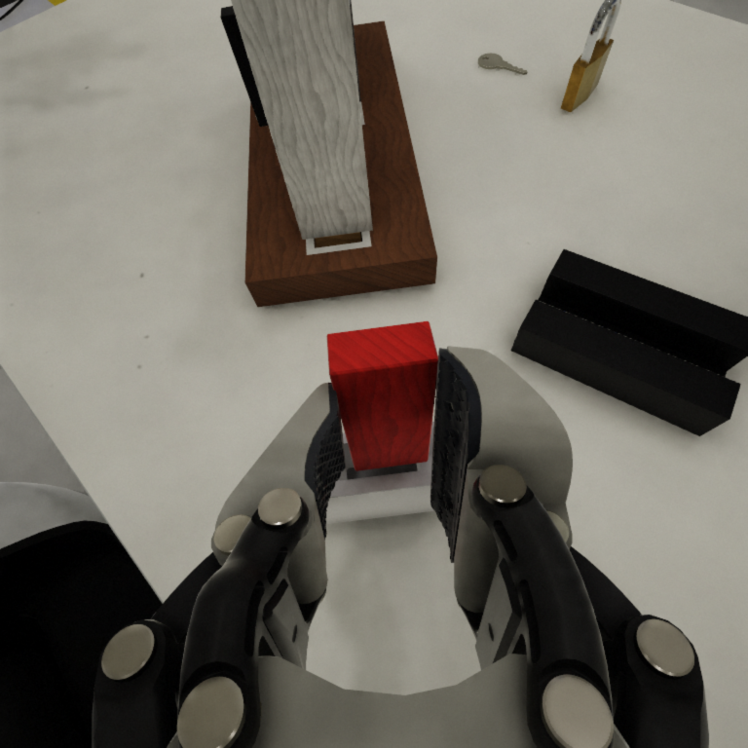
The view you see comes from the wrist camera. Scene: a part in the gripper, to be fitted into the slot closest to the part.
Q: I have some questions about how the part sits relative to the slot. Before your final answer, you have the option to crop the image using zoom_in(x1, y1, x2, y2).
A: zoom_in(250, 290, 510, 550)
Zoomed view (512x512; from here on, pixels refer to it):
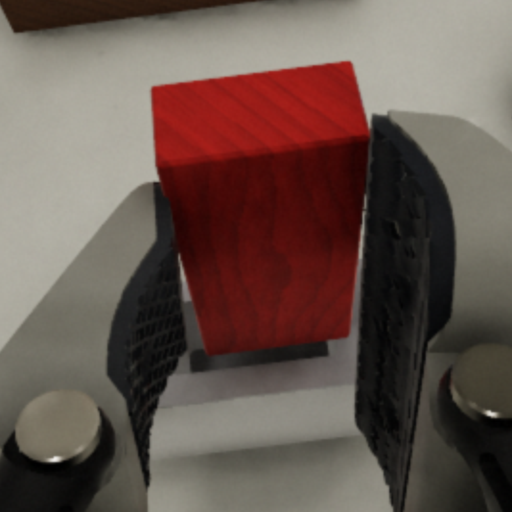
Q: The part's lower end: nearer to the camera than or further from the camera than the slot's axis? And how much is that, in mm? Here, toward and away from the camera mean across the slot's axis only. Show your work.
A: Lower end at [276, 336], slot at [250, 328]
Gap along the axis ≈ 0.9 mm
Pushed straight in, it lands at [276, 337]
Its miss has a component of 13.5 px nearer to the camera
Scale that way ≈ 5.01 px/mm
Offset = 13.5 / 5.01 = 2.7 mm
So: nearer, 2.7 mm
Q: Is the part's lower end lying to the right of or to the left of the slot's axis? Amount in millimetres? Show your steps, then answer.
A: Lower end at [276, 336], slot at [250, 328]
Gap along the axis ≈ 0.9 mm
Pushed straight in, it lands at [276, 337]
Its miss has a component of 24.0 px to the right
Scale that way ≈ 5.13 px/mm
Offset = 24.0 / 5.13 = 4.7 mm
So: right, 4.7 mm
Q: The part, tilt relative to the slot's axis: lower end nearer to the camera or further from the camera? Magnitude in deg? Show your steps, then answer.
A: Lower end at [276, 336]
50 mm back along its center line: [263, 187]
If it were straight, that would be at [263, 238]
The difference has a component of 51.8 px further from the camera
At about 6.28 px/mm, that's 51.8 / 6.28 = 8.2 mm
Its back end leans asin(8.2 / 50) = 9° that way, so its lower end points nearer to the camera
So: nearer, 9°
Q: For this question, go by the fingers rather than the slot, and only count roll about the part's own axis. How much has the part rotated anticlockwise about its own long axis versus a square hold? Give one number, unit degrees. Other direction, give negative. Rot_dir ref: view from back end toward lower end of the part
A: 6
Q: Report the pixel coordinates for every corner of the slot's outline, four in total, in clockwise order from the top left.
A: [166, 304], [327, 283], [338, 354], [171, 375]
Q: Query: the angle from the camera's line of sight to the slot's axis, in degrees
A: 17°
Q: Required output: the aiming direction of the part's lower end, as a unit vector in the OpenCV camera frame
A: [0.07, 0.60, 0.80]
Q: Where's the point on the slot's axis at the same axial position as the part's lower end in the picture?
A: [250, 327]
